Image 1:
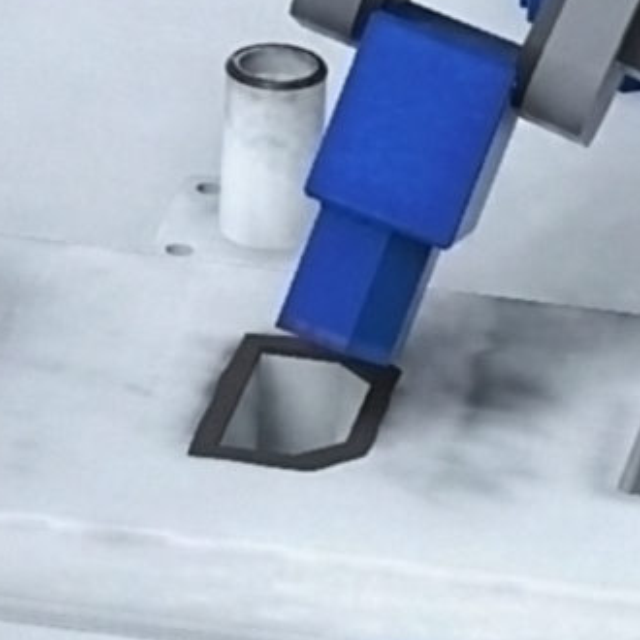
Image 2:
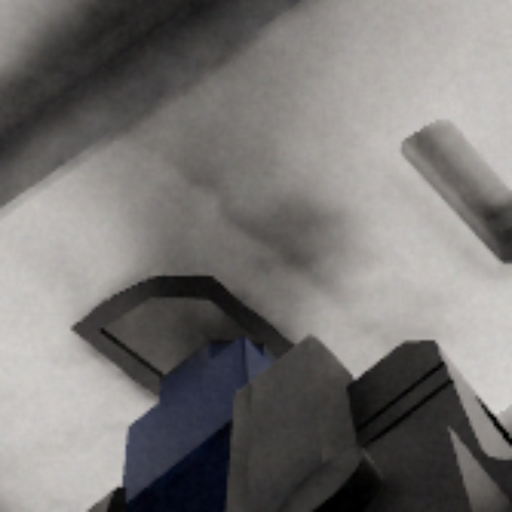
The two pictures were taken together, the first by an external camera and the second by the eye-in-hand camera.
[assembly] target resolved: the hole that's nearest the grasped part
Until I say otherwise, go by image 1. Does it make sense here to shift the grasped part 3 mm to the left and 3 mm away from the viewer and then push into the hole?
No. Swing the grasped part's tail end 18 degrees to the left and 19 degrees toward the viewer, pivoting on its leading end. Then make that move, and push it straight in.

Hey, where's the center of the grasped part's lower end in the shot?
(340, 339)

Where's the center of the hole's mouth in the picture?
(299, 402)

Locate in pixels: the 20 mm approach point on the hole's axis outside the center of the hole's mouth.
(310, 169)

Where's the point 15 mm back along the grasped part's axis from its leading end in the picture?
(410, 159)

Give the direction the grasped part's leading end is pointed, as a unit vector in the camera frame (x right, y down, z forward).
[-0.37, 0.92, 0.12]

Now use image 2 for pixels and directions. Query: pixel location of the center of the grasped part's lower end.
(265, 419)

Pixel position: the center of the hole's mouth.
(209, 359)

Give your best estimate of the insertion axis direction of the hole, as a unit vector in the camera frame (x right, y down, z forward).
[-0.12, -0.81, 0.58]

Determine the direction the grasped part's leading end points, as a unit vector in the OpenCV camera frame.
[-0.11, -0.47, 0.88]

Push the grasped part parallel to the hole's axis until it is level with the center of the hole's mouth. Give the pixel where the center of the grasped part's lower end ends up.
(259, 358)

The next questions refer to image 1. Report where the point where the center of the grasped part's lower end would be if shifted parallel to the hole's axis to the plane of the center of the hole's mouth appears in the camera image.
(336, 423)

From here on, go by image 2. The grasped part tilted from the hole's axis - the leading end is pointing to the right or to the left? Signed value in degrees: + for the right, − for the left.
0

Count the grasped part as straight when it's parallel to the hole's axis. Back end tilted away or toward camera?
toward
